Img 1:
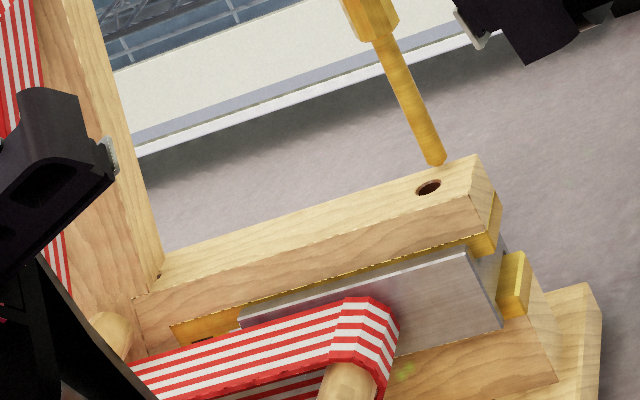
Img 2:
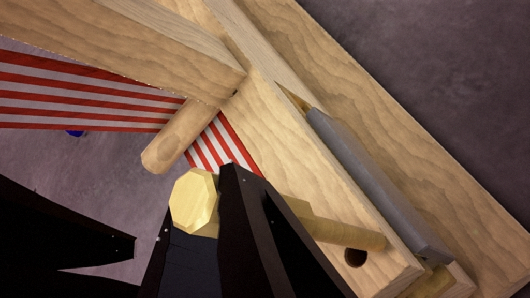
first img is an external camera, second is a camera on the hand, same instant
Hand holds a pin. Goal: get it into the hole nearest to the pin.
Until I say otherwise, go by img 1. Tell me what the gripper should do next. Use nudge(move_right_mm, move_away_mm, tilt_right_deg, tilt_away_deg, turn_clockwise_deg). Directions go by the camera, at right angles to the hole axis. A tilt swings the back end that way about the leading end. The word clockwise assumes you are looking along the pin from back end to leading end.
nudge(-5.5, -6.9, -1, 3, 0)

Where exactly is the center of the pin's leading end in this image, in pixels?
[439, 163]

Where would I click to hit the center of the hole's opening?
[428, 187]

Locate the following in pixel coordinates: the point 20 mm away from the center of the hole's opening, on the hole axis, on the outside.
[397, 125]

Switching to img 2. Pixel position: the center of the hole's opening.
[355, 254]

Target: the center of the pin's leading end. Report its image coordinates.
[378, 242]

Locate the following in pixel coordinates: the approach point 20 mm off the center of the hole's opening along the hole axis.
[320, 243]

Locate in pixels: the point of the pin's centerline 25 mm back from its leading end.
[333, 232]

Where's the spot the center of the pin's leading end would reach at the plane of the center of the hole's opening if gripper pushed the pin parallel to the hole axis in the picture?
[381, 243]

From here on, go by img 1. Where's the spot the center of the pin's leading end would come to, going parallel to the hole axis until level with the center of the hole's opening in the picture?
[441, 168]
